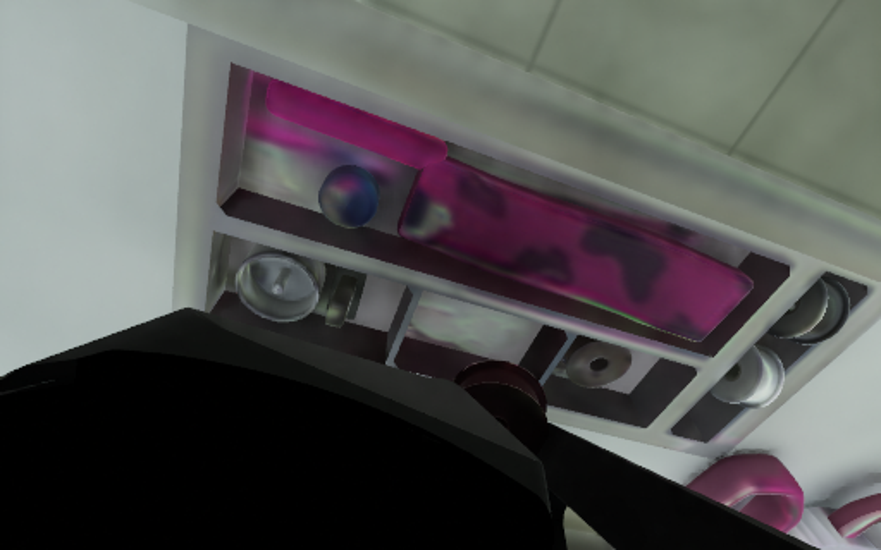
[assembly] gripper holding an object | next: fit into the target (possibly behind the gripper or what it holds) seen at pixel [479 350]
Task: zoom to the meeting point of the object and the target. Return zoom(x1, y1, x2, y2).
zoom(300, 90, 690, 480)
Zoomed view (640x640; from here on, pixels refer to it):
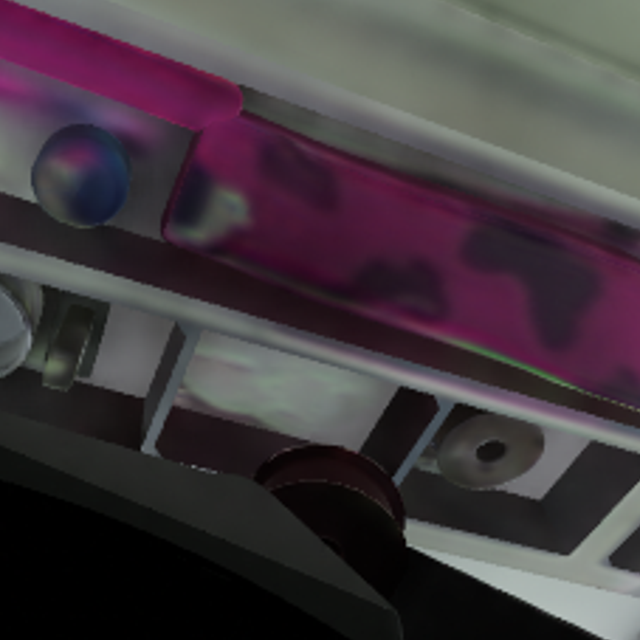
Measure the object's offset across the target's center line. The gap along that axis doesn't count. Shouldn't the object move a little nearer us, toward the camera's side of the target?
No
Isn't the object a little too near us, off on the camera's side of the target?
Yes
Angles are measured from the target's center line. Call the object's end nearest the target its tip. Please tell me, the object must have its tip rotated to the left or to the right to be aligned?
To the left.
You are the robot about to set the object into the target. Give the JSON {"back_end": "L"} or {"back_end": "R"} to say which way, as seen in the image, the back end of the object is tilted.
{"back_end": "L"}
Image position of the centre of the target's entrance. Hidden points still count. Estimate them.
(295, 427)
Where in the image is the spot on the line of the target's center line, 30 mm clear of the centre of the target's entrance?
(318, 575)
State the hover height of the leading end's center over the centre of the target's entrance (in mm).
30.7
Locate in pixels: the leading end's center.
(323, 513)
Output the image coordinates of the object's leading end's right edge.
(405, 509)
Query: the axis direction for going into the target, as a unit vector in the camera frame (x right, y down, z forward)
[-0.03, -0.54, 0.84]
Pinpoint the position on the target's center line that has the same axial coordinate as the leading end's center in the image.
(318, 579)
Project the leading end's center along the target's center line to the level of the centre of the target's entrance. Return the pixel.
(297, 366)
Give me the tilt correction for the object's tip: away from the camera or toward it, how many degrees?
Toward the camera, 14°
